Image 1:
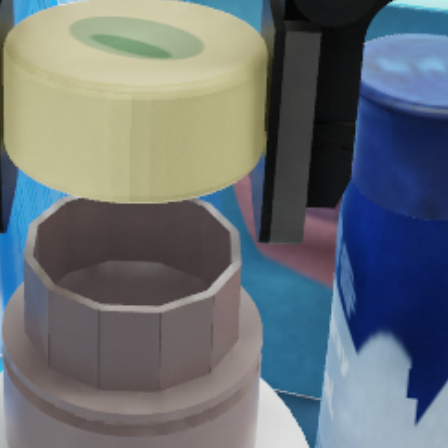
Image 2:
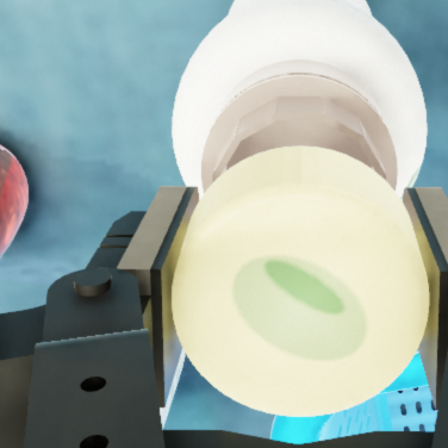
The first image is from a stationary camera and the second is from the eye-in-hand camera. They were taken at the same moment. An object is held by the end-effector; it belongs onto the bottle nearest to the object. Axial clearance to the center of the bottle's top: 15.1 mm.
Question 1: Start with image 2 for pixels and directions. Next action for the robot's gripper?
Tilt the object's back end 5.1° nearer to the camera, pivoting on its leading end. Move the object 4.2 mm nearer to the camera. Then guide it straight on.
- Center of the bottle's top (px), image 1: [132, 243]
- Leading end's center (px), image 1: [133, 145]
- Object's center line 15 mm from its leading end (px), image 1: [135, 55]
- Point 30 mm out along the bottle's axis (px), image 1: [135, 72]
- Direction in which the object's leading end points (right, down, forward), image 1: [-0.01, 0.97, 0.26]
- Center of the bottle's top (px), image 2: [299, 197]
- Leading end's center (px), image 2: [300, 250]
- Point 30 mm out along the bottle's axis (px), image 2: [299, 265]
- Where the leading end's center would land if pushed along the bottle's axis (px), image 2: [300, 218]
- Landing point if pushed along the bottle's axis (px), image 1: [132, 228]
